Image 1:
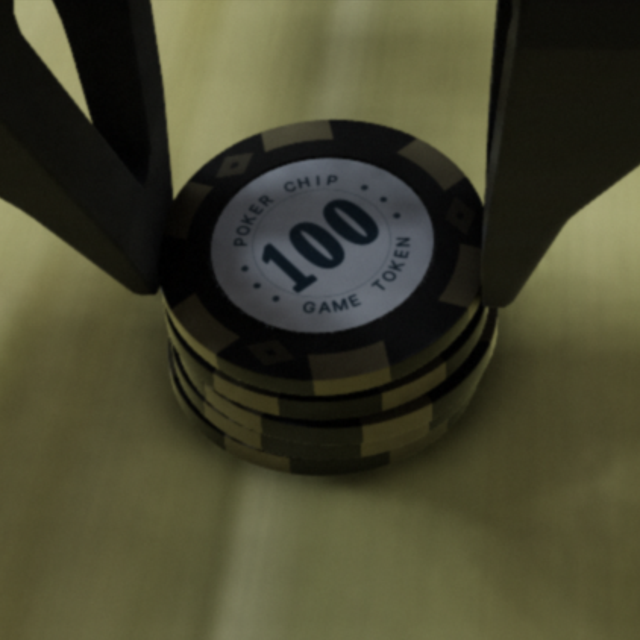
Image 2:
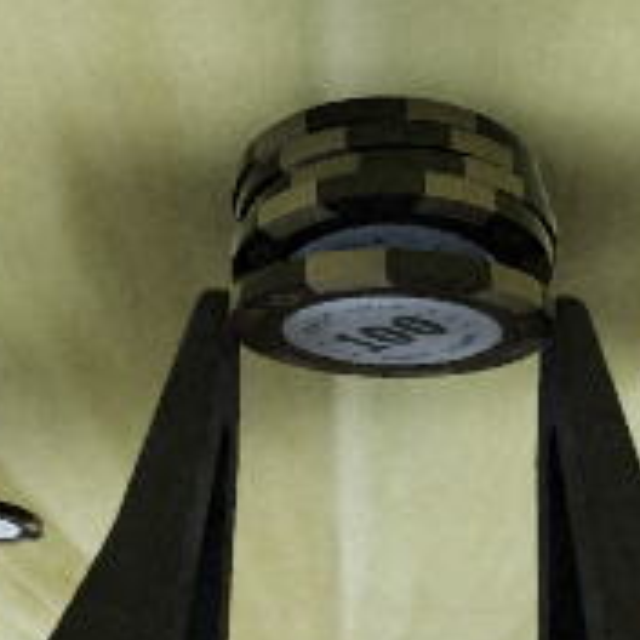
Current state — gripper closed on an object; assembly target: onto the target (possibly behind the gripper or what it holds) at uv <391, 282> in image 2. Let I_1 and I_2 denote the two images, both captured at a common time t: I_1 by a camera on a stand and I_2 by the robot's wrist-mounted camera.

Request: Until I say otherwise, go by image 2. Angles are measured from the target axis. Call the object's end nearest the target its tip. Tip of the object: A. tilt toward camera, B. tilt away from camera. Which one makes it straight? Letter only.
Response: B

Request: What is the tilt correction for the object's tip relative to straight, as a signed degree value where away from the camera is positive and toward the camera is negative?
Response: +7.8°
